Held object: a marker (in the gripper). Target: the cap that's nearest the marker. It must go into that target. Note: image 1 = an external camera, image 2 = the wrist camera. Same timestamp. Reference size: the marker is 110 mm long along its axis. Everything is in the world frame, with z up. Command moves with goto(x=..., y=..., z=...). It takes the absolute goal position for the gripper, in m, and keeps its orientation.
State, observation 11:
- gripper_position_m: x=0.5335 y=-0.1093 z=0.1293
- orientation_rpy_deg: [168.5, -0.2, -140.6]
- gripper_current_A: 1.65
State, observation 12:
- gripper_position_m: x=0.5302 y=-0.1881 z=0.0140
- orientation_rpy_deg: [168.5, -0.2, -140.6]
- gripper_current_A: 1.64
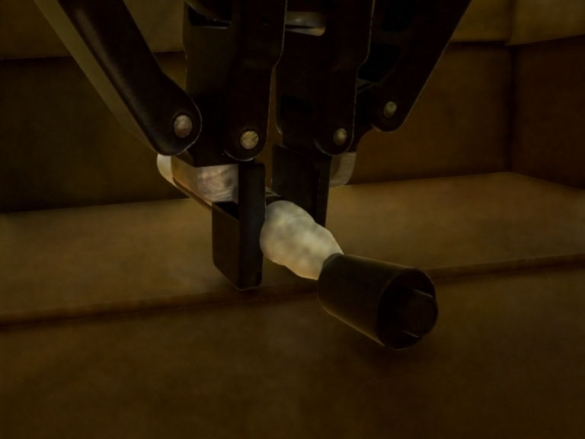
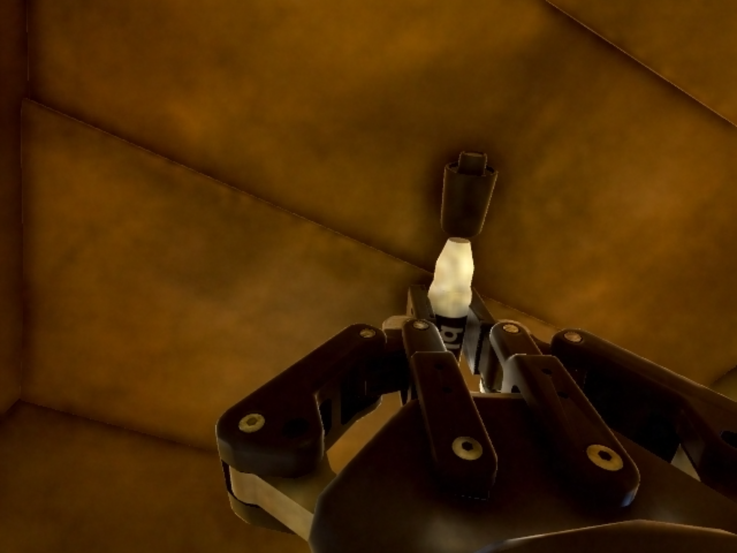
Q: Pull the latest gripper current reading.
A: 1.64 A
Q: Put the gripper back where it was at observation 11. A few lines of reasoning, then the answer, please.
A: Now at x=0.5302 y=-0.1881 z=0.0140
Move by x=0.0033 y=0.0788 z=0.1153
x: 0.5302 + 0.0033 = 0.5335
y: -0.1881 + 0.0788 = -0.1093
z: 0.0140 + 0.1153 = 0.1293
Answer: goto(x=0.5335, y=-0.1093, z=0.1293)
